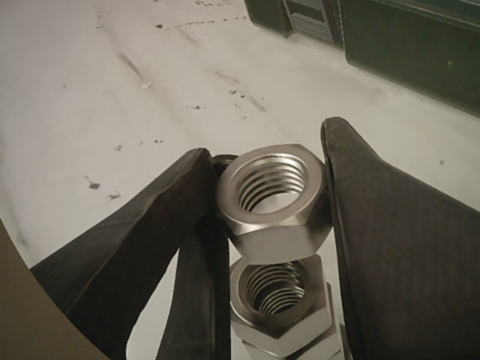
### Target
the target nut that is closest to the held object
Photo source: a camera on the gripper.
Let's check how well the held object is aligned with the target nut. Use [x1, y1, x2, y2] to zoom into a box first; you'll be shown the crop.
[190, 140, 410, 360]
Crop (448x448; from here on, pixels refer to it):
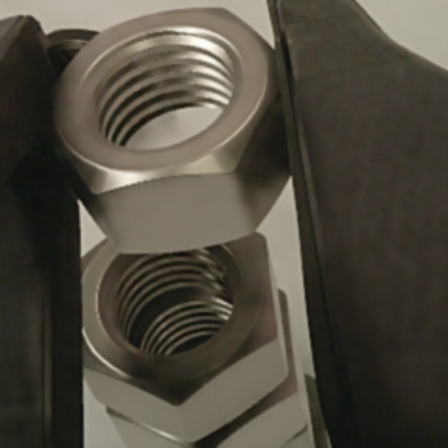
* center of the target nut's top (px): (167, 290)
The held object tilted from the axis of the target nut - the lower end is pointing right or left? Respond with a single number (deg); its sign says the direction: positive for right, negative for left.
1
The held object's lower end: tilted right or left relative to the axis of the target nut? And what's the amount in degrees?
right, 1 degree
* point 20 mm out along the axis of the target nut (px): (127, 188)
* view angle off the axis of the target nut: 33 degrees
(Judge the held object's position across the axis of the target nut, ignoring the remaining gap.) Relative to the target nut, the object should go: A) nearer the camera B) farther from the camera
A
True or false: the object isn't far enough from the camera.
False
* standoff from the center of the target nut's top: 16.3 mm
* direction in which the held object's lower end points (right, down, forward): [0.28, 0.69, 0.67]
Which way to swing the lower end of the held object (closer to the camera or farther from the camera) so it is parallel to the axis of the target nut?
farther
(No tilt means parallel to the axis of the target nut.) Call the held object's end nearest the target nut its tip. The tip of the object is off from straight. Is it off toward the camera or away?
toward
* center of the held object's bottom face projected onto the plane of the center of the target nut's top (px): (212, 247)
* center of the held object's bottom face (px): (186, 163)
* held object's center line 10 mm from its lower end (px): (163, 100)
